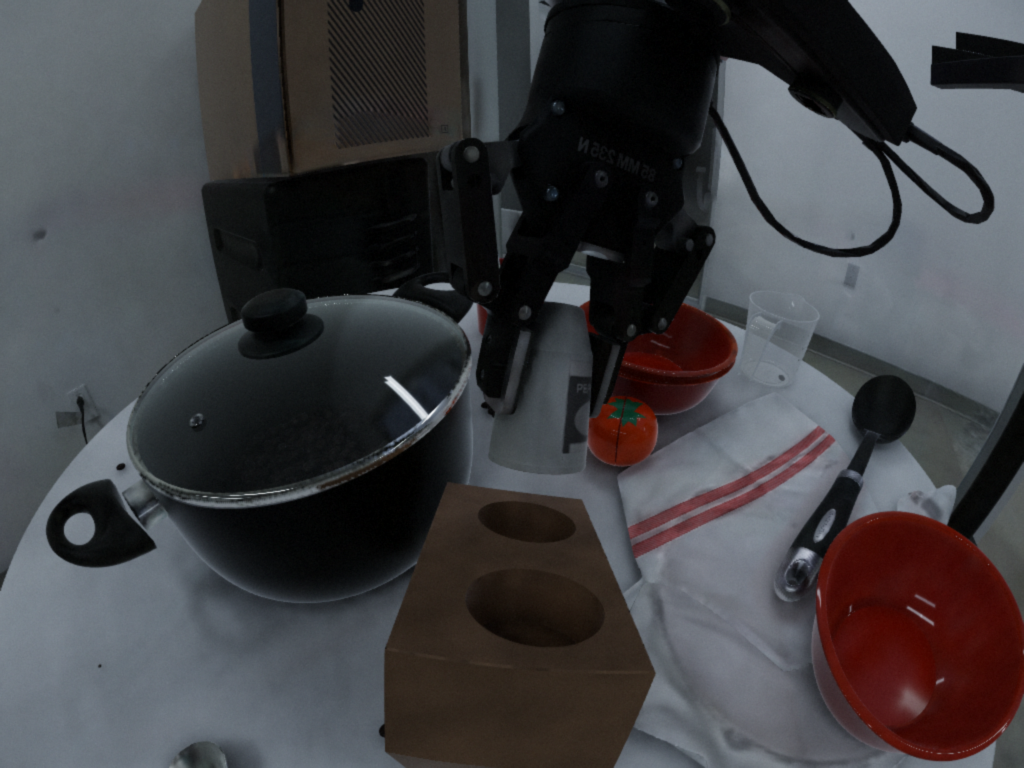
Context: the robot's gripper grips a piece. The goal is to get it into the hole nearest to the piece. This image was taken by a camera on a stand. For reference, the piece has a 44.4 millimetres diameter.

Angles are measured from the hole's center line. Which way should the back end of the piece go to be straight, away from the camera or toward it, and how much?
Toward the camera, 3 degrees.

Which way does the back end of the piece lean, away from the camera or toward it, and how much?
Away from the camera, 3 degrees.

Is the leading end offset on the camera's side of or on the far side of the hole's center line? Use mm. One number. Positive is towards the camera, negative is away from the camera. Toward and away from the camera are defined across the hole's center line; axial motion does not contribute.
-0.1

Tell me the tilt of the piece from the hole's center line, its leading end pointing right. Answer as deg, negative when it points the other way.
2

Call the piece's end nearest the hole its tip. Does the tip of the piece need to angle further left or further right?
Further left
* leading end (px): (536, 461)
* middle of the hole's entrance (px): (527, 520)
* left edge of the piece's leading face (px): (488, 455)
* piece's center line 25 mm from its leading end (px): (543, 407)
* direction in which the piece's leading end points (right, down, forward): [-0.10, 0.99, 0.07]
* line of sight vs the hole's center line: 67°
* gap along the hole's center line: 29.4 mm
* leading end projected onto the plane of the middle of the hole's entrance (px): (527, 520)
